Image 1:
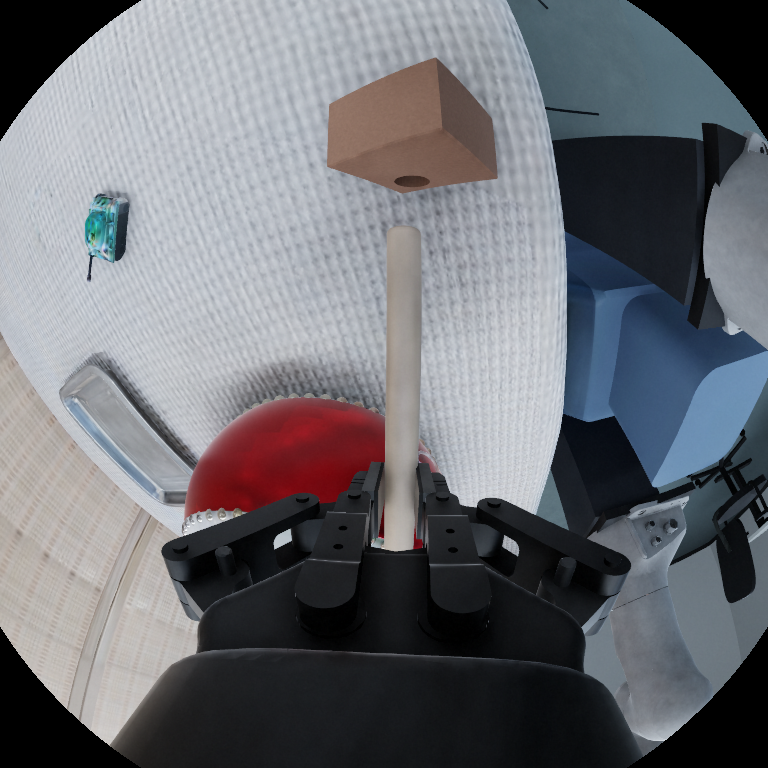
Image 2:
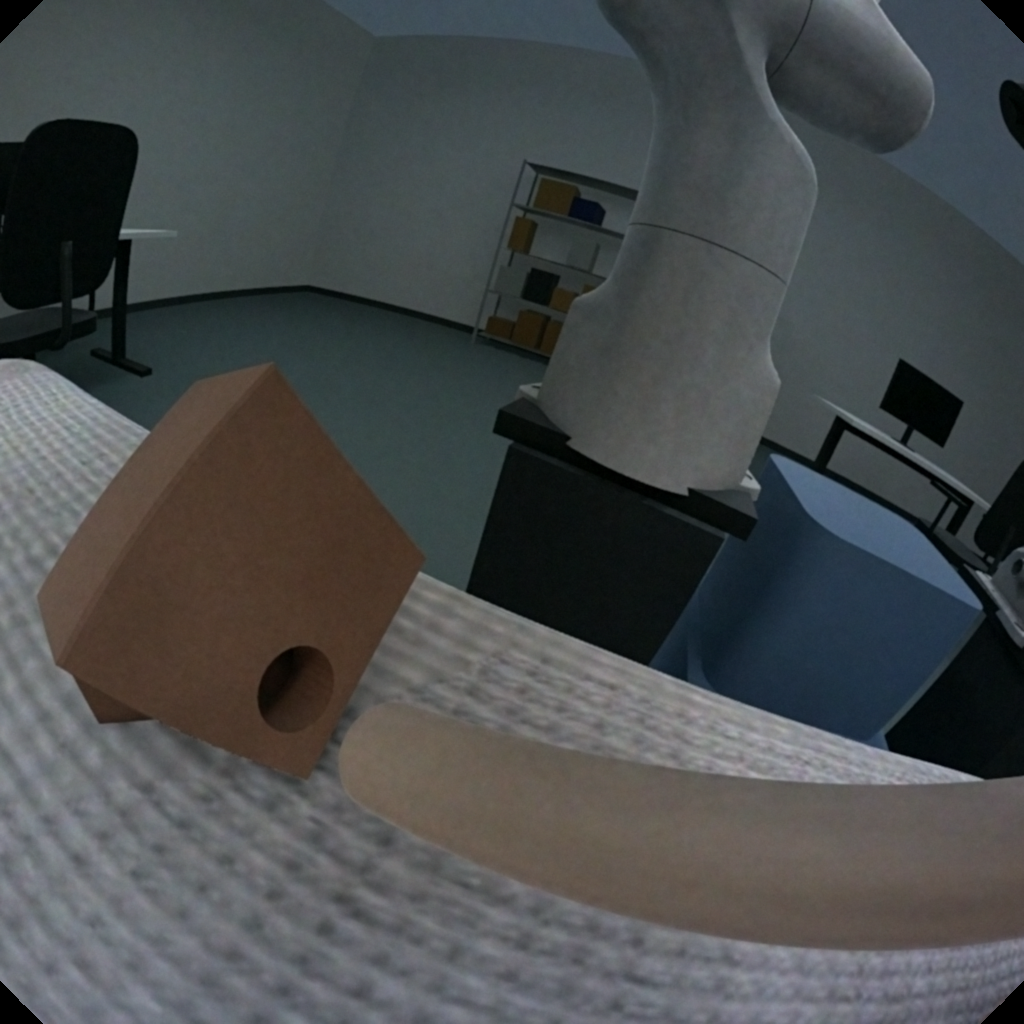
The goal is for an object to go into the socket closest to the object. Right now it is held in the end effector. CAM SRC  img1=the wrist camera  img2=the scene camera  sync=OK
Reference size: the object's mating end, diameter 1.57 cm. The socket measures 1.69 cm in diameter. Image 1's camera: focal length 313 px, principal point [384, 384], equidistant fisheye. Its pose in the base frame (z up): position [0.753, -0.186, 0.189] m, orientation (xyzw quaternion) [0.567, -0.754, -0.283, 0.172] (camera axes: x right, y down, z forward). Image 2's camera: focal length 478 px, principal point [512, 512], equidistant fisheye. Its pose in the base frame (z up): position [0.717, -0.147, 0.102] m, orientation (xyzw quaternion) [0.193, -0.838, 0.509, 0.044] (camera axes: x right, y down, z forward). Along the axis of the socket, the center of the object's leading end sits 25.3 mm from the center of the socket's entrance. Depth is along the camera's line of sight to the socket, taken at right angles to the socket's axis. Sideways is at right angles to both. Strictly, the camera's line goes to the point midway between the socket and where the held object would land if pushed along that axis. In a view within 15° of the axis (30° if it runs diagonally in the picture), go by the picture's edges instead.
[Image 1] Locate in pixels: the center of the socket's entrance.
[412, 181]

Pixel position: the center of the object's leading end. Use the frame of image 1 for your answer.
[403, 229]

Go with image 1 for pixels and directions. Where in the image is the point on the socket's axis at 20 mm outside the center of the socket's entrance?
[412, 220]

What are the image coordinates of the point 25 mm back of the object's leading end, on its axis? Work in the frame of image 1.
[404, 281]

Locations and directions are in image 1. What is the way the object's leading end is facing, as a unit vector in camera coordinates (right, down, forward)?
[0.00, -0.99, -0.14]

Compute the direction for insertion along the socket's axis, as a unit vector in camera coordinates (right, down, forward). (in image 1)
[-0.01, -0.96, -0.29]

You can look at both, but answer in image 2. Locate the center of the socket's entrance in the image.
[297, 690]

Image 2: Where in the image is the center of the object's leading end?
[376, 751]

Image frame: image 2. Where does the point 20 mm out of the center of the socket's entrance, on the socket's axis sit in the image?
[376, 737]

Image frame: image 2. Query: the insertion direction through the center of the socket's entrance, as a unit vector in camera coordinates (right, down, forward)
[-0.86, -0.12, 0.50]

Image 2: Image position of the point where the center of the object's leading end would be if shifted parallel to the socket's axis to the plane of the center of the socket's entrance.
[272, 685]

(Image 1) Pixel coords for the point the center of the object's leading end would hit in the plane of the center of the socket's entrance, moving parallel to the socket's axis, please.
[402, 179]

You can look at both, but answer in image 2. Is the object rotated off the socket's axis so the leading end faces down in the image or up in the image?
down

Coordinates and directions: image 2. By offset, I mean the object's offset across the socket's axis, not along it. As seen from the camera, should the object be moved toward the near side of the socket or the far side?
far

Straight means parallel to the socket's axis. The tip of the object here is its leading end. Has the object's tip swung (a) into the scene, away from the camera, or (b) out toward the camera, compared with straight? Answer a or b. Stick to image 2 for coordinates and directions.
a

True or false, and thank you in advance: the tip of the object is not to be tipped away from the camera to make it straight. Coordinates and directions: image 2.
True

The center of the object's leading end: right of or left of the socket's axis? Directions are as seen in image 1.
left
